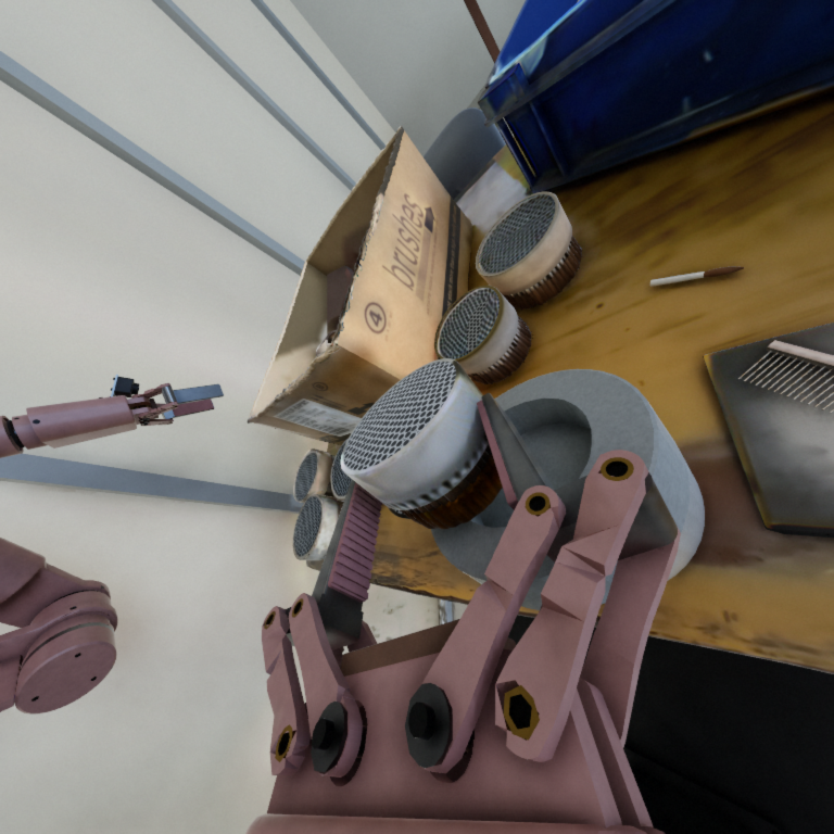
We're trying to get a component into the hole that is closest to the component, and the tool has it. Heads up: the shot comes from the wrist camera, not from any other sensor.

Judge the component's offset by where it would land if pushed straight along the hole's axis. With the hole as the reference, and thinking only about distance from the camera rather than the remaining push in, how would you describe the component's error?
Further from the camera than the target
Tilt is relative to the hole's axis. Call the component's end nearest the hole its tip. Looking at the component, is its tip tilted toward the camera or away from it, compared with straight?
away
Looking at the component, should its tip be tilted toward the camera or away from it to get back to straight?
toward
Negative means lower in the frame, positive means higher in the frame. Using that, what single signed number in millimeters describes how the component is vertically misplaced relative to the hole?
-28.6 mm
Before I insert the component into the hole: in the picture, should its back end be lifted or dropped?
Dropped
